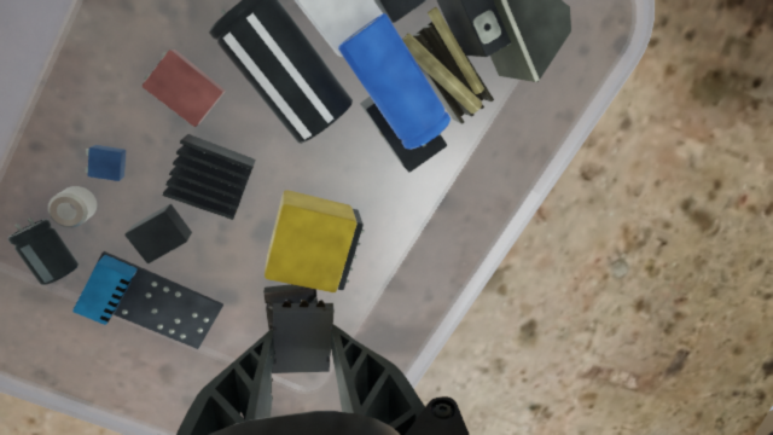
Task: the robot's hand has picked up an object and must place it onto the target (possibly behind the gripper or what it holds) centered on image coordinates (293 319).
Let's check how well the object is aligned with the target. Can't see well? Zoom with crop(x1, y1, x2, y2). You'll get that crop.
crop(200, 180, 410, 390)
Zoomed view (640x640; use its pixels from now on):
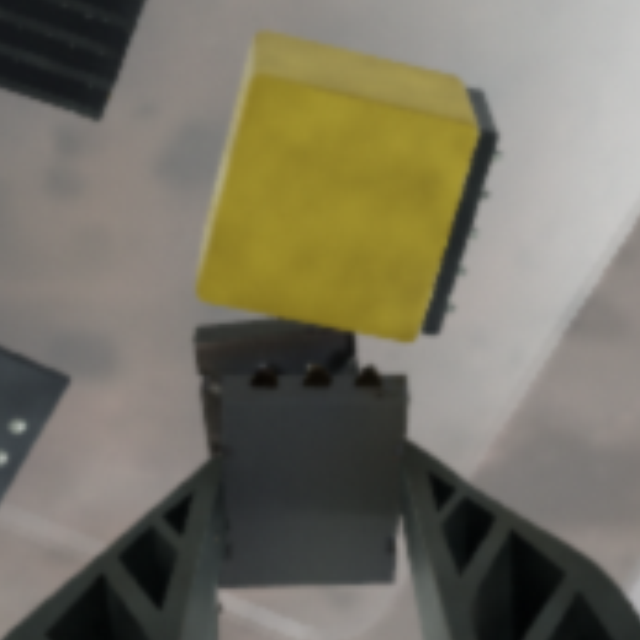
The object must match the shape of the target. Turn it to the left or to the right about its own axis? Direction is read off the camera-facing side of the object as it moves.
Left
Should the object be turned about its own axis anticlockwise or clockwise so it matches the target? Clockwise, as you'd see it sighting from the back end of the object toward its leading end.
Anticlockwise
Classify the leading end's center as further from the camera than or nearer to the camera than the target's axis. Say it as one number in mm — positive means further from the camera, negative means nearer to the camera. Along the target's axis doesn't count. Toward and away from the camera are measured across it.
-6.9
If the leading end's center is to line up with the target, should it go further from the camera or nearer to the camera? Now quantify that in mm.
6.9 mm further
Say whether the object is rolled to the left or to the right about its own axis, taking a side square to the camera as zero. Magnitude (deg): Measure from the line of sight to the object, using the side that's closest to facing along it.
4° right
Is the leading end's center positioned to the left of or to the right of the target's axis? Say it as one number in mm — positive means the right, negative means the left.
3.0
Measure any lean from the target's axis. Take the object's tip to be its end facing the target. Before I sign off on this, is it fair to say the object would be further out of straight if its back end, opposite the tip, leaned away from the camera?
Yes
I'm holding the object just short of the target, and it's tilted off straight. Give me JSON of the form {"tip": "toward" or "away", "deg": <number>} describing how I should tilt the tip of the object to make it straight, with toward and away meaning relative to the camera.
{"tip": "away", "deg": 7}
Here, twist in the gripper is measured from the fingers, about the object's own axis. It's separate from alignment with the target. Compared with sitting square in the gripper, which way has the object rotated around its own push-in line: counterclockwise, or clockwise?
It has rotated clockwise, by 6 degrees.
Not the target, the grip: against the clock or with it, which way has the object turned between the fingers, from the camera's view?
with
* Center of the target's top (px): (284, 425)
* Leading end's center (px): (310, 468)
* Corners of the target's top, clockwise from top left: (191, 342), (354, 323), (373, 503), (217, 523)
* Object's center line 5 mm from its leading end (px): (311, 497)
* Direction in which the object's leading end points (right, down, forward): [-0.16, -0.43, 0.89]
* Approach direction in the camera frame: [-0.16, -0.31, 0.94]
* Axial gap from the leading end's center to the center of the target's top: 22.6 mm
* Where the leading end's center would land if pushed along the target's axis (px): (309, 375)
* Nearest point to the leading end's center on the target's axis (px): (283, 523)
